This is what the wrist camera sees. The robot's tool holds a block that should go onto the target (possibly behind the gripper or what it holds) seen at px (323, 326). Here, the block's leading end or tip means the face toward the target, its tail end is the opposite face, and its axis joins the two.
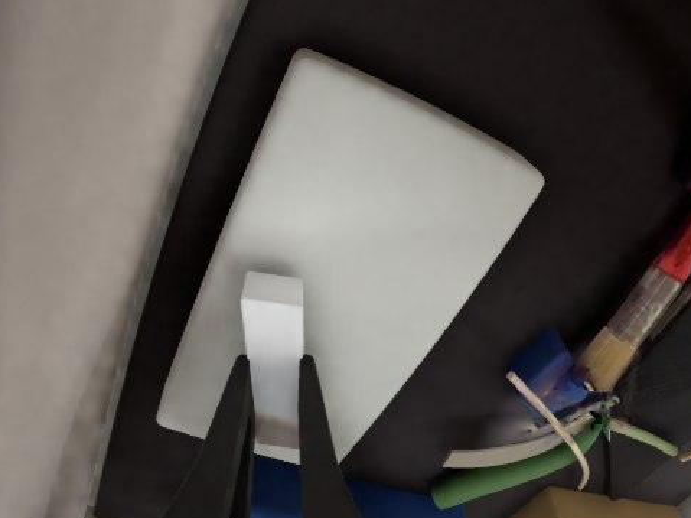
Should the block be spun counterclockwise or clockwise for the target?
Clockwise

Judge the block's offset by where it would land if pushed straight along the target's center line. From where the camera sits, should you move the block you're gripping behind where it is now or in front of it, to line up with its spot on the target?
In front

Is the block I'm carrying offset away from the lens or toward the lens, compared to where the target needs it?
It's offset away from the lens.

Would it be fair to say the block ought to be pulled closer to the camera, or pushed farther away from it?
pulled

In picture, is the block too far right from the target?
No
